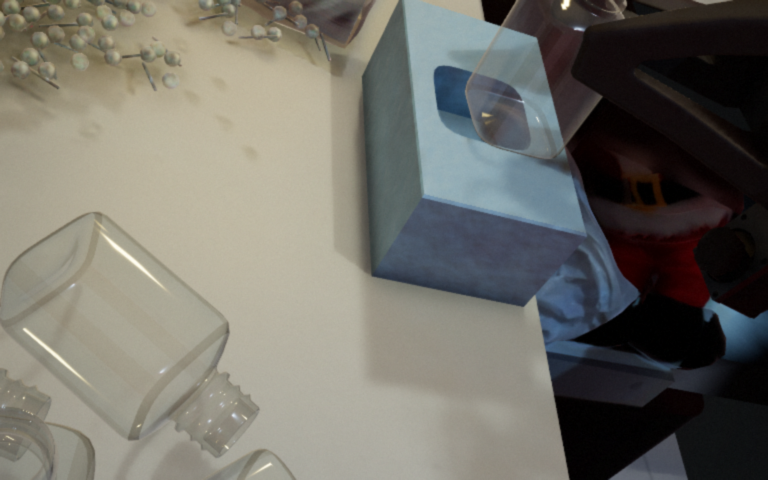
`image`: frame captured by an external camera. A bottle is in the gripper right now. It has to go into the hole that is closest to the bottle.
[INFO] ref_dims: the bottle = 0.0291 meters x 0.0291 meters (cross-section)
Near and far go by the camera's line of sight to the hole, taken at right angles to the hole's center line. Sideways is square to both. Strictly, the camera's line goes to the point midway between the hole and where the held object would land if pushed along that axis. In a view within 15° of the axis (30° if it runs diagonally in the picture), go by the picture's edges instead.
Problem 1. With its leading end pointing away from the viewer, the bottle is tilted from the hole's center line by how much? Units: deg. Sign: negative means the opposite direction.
-3.8

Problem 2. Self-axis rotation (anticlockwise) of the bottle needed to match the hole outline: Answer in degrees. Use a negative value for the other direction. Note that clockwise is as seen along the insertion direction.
-2.3

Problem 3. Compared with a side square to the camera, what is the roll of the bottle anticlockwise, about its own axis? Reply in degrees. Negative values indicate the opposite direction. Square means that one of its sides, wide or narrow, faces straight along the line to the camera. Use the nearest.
32.4

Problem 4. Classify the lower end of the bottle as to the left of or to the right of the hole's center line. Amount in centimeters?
0.9 cm right

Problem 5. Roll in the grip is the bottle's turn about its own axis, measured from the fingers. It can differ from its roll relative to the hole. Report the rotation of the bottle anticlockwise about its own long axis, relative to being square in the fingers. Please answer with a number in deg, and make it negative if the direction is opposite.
3.5

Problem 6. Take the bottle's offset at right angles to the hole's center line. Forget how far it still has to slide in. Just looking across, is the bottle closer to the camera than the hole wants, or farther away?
closer

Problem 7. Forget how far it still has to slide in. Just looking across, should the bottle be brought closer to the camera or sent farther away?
farther away

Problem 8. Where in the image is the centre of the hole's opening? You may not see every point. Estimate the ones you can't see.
[482, 107]

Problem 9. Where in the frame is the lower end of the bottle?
[507, 125]

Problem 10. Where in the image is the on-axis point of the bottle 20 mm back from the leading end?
[542, 74]

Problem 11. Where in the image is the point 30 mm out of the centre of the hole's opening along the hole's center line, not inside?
[531, 30]

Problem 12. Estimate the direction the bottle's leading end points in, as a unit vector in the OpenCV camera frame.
[-0.39, 0.64, 0.66]

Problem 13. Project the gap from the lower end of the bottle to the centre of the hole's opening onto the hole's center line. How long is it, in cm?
0.1 cm

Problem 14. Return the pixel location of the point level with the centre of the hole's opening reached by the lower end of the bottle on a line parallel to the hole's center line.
[505, 128]

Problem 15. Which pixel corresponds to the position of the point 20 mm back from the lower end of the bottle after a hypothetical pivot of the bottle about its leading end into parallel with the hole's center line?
[541, 76]
